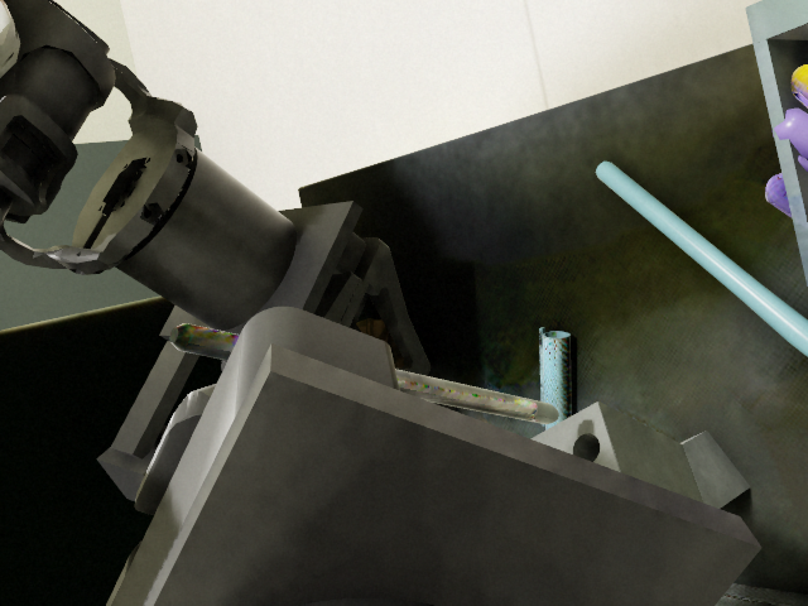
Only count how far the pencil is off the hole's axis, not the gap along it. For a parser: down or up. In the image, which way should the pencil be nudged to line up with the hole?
down
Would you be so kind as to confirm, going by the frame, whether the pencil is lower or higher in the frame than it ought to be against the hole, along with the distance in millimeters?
Higher, 5 mm
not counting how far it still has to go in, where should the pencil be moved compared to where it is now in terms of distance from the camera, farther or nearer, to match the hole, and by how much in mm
nearer, 2 mm
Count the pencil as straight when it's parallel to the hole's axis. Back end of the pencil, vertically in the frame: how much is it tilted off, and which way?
8°, down
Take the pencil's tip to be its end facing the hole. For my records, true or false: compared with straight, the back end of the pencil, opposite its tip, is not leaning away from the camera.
True
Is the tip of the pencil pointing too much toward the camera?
No
